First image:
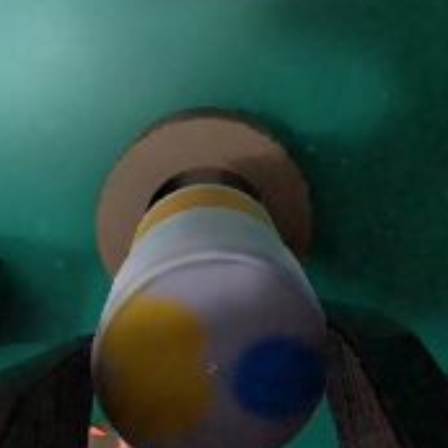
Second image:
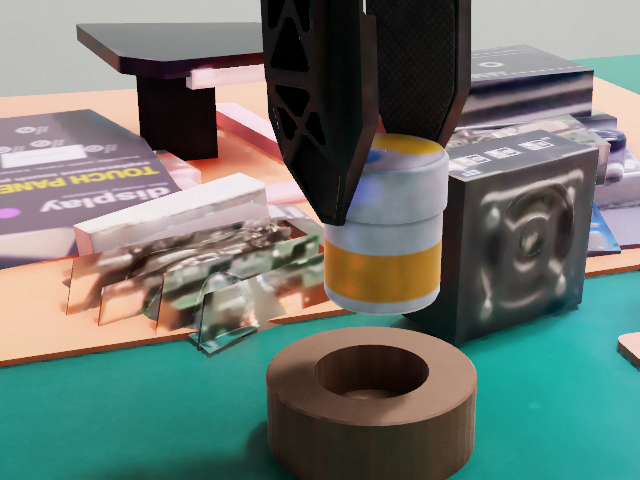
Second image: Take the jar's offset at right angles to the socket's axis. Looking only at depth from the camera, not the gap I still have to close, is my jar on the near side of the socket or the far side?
It's on the near side.
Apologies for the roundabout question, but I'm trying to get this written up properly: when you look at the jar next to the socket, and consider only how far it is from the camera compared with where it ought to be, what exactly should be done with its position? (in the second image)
Move it farther from the camera
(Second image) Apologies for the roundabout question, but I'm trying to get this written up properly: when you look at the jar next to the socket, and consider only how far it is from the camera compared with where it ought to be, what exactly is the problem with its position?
It's too close to the camera
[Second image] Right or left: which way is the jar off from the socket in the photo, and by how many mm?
Right, 2.8 mm
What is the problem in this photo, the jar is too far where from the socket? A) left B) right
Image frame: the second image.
B
